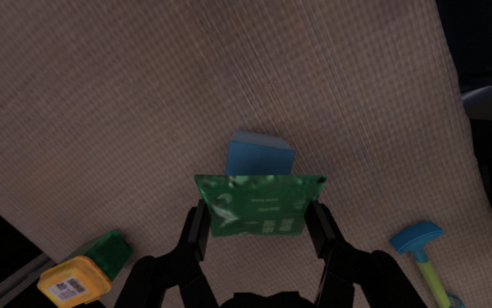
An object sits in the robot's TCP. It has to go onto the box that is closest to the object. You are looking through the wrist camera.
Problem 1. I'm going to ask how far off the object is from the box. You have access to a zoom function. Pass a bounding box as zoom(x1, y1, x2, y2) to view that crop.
zoom(160, 60, 400, 300)
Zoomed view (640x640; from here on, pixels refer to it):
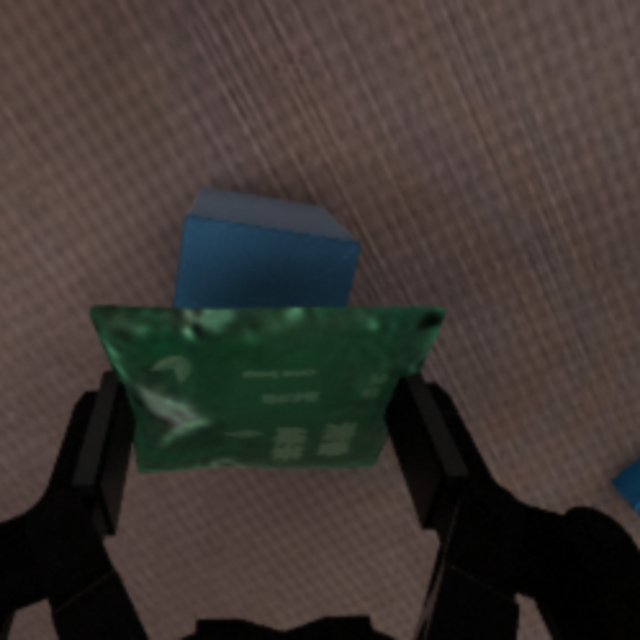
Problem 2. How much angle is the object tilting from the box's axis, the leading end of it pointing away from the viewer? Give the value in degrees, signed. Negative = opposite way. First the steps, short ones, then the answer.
Leading end at (262, 398)
10 mm back along its center line: (265, 429)
If it were straight, that would be at (264, 417)
The difference has a component of 13.9 px away from the viewer
At about 2.94 px/mm, that's 13.9 / 2.94 = 4.7 mm
Its tail end leans asin(4.7 / 10) = 28° that way, so its leading end points toward the viewer
Answer: -28
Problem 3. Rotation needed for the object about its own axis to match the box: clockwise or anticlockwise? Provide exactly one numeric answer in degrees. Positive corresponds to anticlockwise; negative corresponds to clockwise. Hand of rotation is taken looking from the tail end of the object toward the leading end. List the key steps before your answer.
Across its leading end, its midline runs from (127, 400) to (396, 396)
Matched to the box, that would run from (126, 389) to (389, 406)
So it's rolled about 8° anticlockwise
Answer: -8
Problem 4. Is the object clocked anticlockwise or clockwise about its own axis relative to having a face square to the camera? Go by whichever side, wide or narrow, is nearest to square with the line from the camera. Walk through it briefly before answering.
Across its leading end, its midline runs from (127, 400) to (396, 396)
Square to the camera, that would run from (130, 406) to (398, 389)
So it's rolled about 6° clockwise
Answer: clockwise
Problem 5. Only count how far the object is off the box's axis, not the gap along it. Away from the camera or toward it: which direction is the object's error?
Away from the camera.
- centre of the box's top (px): (256, 325)
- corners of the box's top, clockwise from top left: (184, 215), (362, 242), (319, 422), (160, 399)
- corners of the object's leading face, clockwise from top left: (99, 302), (445, 299), (364, 458), (145, 462)
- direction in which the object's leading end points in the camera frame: [-0.02, -0.69, 0.72]
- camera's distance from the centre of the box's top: 19.1 cm
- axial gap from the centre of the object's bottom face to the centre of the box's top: 45.3 mm
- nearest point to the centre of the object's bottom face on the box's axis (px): (262, 386)
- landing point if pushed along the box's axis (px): (256, 334)
